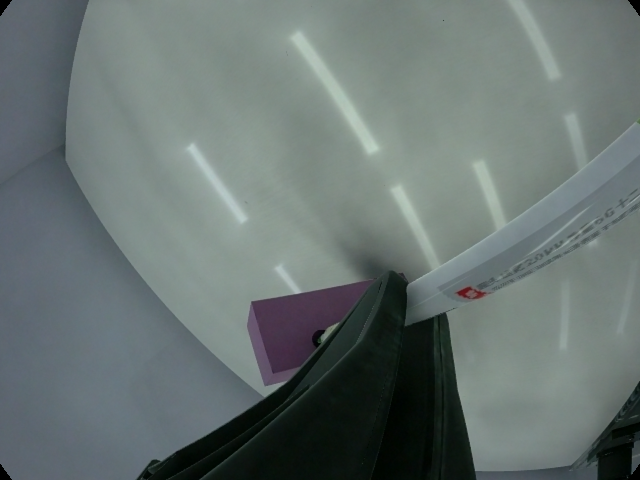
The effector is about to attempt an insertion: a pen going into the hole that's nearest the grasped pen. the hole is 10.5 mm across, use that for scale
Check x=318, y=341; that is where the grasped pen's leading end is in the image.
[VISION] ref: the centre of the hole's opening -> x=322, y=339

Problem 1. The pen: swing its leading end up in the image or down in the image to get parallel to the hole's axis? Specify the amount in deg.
11.7° down
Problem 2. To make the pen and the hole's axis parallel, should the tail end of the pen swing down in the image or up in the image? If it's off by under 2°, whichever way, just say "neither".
Up
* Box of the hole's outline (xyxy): [312, 329, 333, 350]
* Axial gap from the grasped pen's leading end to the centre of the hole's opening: 0.6 mm
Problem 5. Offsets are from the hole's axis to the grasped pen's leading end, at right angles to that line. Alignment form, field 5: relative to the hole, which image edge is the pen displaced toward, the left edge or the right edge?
Left edge
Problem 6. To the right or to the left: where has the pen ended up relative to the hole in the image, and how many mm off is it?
To the left, 2.2 mm
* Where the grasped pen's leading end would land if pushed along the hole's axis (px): x=318, y=341
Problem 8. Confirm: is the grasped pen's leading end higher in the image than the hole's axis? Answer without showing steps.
No
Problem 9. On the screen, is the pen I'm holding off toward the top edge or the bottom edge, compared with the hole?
bottom
